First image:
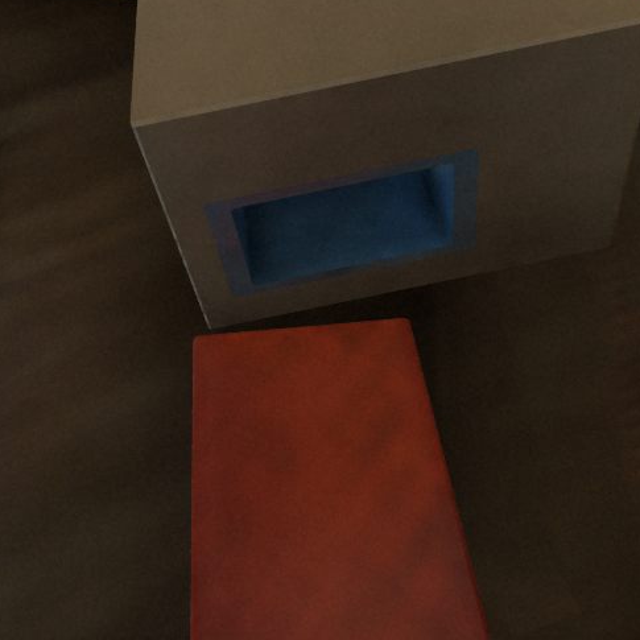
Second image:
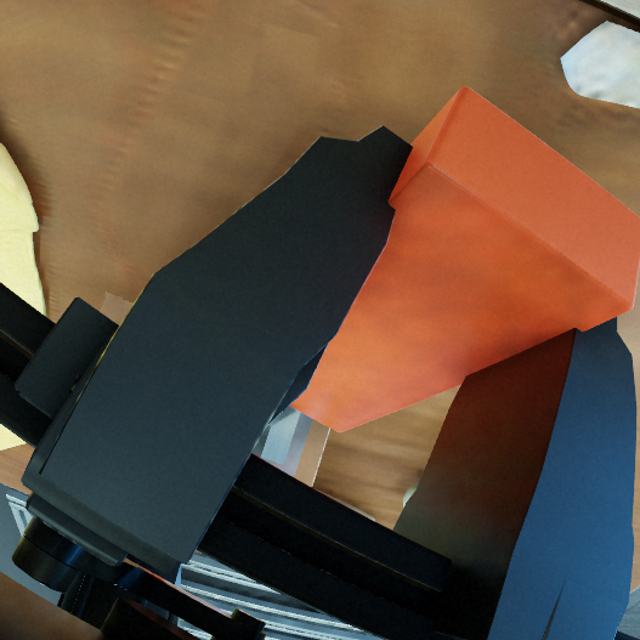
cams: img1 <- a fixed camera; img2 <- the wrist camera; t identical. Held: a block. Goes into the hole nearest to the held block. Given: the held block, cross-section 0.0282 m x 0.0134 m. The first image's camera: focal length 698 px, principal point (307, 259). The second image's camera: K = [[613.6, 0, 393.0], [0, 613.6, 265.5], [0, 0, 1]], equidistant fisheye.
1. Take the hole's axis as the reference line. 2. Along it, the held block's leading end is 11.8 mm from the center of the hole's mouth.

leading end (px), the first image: (302, 354)
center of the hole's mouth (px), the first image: (347, 227)
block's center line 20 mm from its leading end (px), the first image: (319, 495)
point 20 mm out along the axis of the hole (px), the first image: (379, 339)
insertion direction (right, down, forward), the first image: [-0.15, -0.69, 0.71]
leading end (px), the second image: (298, 379)
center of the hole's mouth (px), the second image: (234, 413)
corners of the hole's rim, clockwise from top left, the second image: (187, 360), (302, 407), (283, 465), (164, 418)
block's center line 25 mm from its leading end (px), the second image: (338, 350)
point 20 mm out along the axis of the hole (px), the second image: (249, 400)
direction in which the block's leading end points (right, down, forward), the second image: [-0.44, 0.38, 0.81]
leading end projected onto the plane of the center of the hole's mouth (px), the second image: (286, 388)
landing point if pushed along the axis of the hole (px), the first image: (291, 292)

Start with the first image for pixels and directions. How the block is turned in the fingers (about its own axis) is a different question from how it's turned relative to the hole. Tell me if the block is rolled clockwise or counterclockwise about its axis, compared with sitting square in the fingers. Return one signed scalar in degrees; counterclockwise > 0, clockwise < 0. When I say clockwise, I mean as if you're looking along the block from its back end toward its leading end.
2

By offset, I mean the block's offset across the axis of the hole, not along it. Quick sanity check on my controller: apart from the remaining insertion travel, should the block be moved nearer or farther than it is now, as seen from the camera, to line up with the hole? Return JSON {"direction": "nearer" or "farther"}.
{"direction": "nearer"}

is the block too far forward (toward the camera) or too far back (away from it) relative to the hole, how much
too far back, 10.2 mm

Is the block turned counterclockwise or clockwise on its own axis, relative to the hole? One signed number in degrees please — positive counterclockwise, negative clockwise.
-7

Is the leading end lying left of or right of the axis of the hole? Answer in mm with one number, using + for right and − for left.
-9.9

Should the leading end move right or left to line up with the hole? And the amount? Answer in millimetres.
9.9 mm right

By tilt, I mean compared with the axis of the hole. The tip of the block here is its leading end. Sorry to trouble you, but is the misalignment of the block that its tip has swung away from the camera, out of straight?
No

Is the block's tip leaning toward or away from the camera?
It's leaning toward the camera.

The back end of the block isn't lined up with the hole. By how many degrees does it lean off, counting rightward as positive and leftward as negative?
-3°

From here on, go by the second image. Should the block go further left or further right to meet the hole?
left

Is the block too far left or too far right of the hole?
right

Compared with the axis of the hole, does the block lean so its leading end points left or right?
left
